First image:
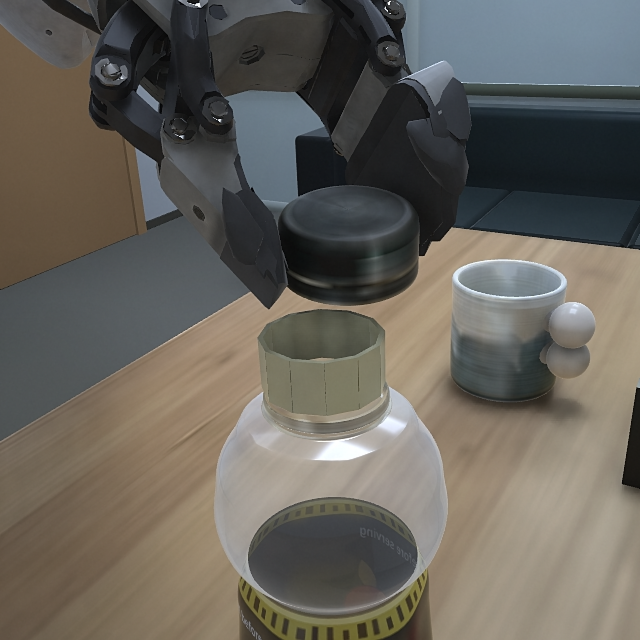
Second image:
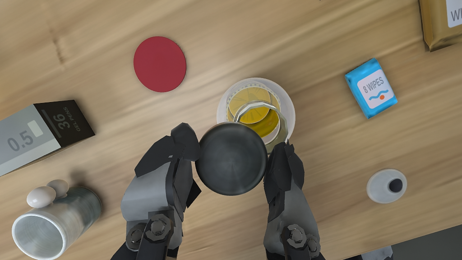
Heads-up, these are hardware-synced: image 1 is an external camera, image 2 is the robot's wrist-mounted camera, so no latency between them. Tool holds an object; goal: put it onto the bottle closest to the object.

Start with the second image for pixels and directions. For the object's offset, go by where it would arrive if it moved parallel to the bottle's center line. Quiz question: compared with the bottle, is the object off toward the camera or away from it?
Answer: Away from it
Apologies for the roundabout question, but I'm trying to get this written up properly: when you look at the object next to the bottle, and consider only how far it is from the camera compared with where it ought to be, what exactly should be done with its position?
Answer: Move it closer to the camera
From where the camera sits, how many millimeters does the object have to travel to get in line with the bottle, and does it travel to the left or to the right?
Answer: 21 mm, to the right
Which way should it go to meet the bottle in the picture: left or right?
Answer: Right
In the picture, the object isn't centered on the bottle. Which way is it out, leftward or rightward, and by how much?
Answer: Leftward, 21 mm
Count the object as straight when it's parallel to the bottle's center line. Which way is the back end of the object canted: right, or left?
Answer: It's canted right.
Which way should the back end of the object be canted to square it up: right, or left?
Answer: It should be canted left.
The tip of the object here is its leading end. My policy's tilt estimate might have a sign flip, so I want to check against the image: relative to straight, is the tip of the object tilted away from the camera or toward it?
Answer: The tip is tilted away from the camera.
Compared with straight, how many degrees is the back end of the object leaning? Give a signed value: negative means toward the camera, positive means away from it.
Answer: -8°
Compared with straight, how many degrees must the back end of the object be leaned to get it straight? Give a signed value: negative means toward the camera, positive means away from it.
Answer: +8°
